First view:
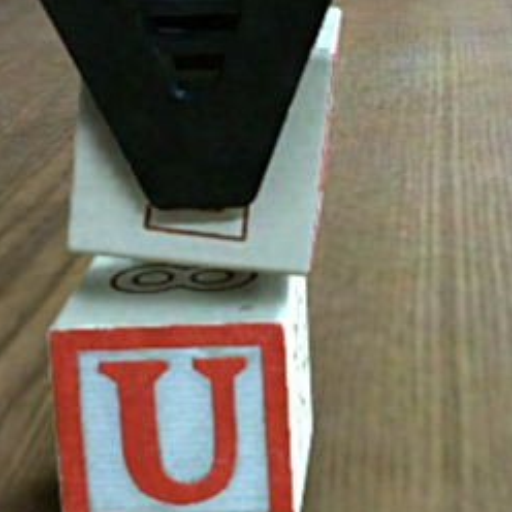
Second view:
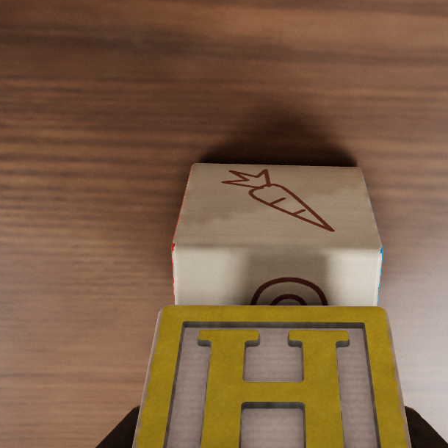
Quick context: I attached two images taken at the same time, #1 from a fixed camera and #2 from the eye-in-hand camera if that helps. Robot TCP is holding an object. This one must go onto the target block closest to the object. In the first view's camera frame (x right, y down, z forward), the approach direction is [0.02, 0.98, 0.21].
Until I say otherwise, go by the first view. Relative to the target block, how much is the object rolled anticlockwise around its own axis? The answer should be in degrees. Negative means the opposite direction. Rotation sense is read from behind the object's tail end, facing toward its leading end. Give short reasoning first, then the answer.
Across its leading end, its midline runs from (87, 218) to (315, 242)
Matched to the target block, that would run from (87, 217) to (315, 243)
So it's rolled about 1° anticlockwise
=> +1
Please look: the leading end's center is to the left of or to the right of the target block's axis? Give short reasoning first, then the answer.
Leading end at (201, 230), target block at (183, 281)
Gap along the axis ≈ 7.2 mm
Pushed straight on, it lands at (204, 281)
Its miss has a component of 21.4 px to the right
Scale that way ≈ 7.6 px/mm
Offset = 21.4 / 7.6 = 2.8 mm
=> Right
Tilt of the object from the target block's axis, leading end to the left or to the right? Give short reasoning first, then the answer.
Leading end at (201, 230)
20 mm back along its center line: (216, 84)
If it were straight, that would be at (192, 83)
The difference has a component of 23.0 px to the right
At about 7.79 px/mm, that's 23.0 / 7.79 = 3.0 mm
Its tail end leans asin(3.0 / 20) = 9° that way, so its leading end points to the left
=> Left
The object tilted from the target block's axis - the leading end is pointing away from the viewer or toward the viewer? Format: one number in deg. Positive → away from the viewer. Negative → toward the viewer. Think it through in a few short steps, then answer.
Leading end at (201, 230)
20 mm back along its center line: (216, 84)
If it were straight, that would be at (192, 83)
The difference has a component of 1.0 px toward the viewer
At about 1.67 px/mm, that's 1.0 / 1.67 = 0.6 mm
Its tail end leans asin(0.6 / 20) = 2° that way, so its leading end points away from the viewer
=> +2
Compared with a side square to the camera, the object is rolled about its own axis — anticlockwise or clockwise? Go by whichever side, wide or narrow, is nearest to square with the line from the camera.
Clockwise
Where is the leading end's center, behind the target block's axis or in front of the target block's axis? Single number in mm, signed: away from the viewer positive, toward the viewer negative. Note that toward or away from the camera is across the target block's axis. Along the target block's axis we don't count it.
-0.7
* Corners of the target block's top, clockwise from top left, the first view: (93, 248), (303, 241), (286, 320), (44, 328)
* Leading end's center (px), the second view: (273, 381)
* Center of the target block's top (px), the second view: (275, 334)
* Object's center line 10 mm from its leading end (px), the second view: (272, 440)
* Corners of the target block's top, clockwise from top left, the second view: (168, 244), (385, 248), (368, 412), (176, 410)
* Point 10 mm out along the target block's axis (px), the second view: (275, 378)
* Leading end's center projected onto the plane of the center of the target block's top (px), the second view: (273, 350)
